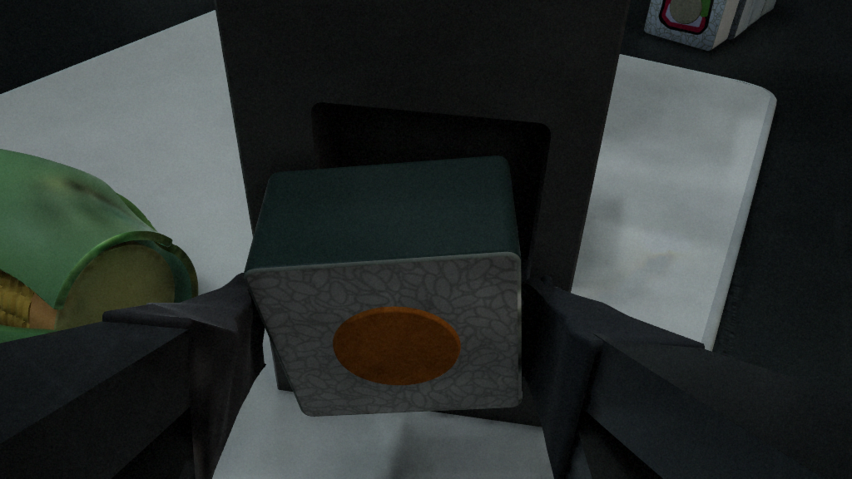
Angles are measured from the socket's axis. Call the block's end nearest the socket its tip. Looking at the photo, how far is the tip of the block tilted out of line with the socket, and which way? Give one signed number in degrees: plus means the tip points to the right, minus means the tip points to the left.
-10°

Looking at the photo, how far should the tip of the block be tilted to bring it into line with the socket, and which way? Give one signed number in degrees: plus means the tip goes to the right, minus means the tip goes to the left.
10°

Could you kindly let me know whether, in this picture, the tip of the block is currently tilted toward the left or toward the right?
The tip is tilted toward the left.

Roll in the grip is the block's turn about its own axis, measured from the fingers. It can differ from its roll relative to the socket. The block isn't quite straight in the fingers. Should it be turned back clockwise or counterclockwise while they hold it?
It should be turned back clockwise, 12 degrees.

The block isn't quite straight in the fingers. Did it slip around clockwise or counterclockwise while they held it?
It slipped around counterclockwise, 12 degrees.

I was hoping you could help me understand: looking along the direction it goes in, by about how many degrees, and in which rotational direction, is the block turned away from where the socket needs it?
7° counterclockwise

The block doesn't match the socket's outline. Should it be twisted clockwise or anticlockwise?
clockwise

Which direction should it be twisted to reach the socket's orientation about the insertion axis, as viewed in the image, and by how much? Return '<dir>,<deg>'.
clockwise,7

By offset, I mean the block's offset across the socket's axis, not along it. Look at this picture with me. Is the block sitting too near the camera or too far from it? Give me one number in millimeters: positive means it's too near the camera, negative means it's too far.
-3.4 mm

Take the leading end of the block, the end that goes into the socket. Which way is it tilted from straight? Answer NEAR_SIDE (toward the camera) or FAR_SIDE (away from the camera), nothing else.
NEAR_SIDE

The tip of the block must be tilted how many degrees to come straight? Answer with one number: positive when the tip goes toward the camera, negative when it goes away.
-6°

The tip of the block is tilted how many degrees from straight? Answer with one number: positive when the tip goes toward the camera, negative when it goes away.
+6°

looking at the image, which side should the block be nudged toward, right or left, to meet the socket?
right
